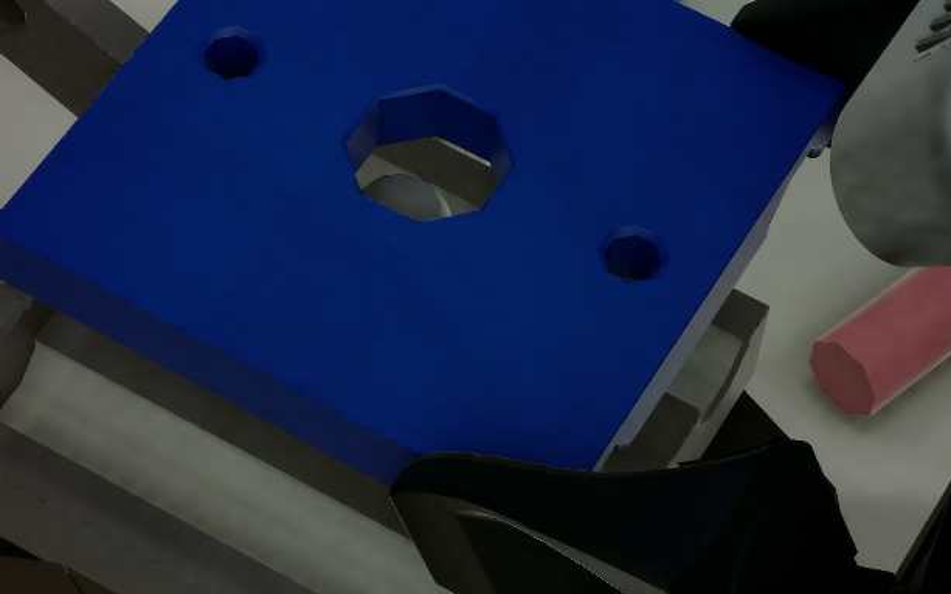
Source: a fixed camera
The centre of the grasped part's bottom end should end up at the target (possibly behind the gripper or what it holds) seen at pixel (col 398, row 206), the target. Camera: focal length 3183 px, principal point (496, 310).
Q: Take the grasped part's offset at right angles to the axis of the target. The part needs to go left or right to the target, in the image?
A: Left
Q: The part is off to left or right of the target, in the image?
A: Right
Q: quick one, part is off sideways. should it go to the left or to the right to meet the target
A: to the left
